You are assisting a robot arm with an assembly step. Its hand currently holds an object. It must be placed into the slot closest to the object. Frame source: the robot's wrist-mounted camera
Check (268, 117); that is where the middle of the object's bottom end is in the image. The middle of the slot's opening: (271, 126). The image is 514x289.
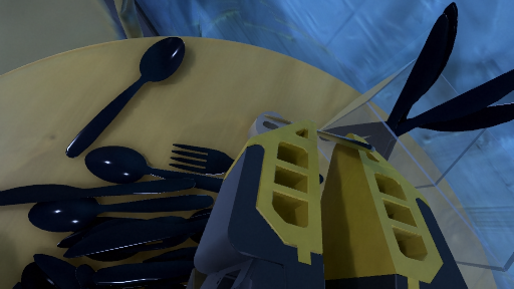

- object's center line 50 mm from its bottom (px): (284, 122)
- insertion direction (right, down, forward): [-0.22, 0.23, 0.95]
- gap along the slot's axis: 19 mm
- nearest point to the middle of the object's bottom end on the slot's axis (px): (277, 119)
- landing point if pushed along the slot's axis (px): (263, 124)
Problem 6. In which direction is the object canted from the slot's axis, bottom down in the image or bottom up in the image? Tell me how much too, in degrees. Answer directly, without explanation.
up, 22°
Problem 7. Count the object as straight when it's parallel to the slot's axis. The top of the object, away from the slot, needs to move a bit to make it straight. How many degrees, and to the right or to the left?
2° to the right
